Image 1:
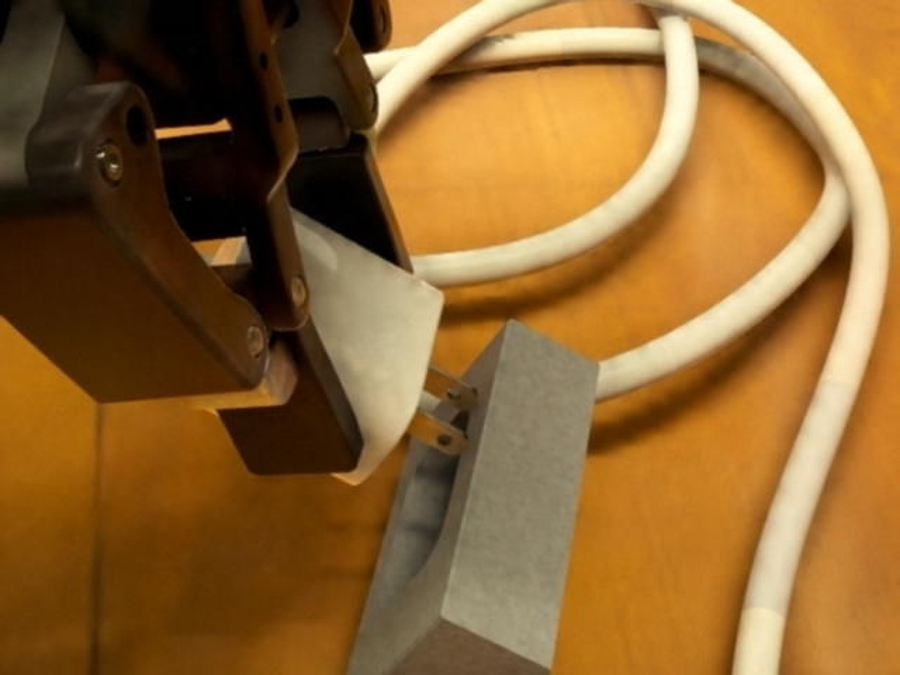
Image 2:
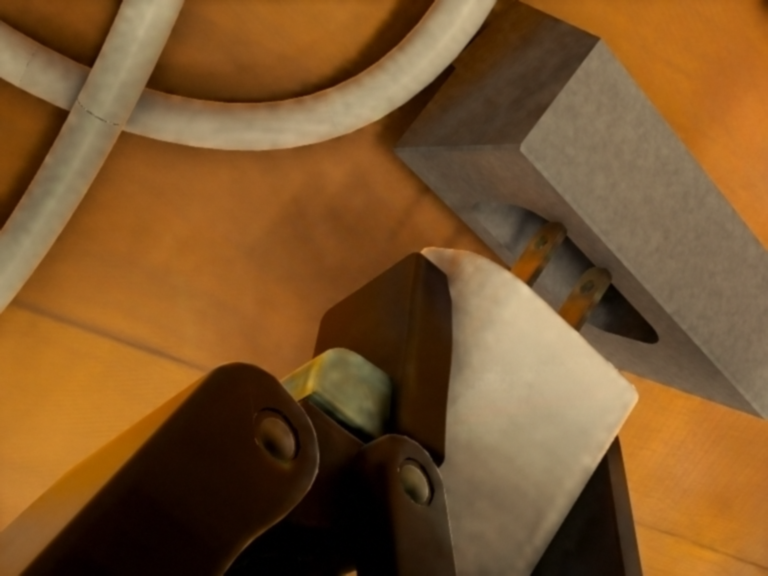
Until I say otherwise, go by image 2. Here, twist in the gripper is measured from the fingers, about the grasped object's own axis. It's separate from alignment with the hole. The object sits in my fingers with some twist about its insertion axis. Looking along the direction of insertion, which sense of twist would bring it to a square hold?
Clockwise

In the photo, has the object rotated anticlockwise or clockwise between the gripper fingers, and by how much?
It has rotated 2° anticlockwise between the fingers.

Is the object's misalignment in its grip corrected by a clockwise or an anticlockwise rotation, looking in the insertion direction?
Clockwise

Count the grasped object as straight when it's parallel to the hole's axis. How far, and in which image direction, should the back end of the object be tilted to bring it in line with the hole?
2° to the left

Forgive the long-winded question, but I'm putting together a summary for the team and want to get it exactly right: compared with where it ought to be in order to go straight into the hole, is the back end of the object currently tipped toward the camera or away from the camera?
Toward

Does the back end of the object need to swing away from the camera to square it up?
Yes

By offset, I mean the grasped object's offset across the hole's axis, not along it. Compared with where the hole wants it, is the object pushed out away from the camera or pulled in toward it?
Pulled in

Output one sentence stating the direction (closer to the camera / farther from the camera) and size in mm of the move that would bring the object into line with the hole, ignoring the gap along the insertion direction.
Move it 18.7 mm farther from the camera.

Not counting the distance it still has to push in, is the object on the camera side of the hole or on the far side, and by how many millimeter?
On the camera side, 18.7 mm.
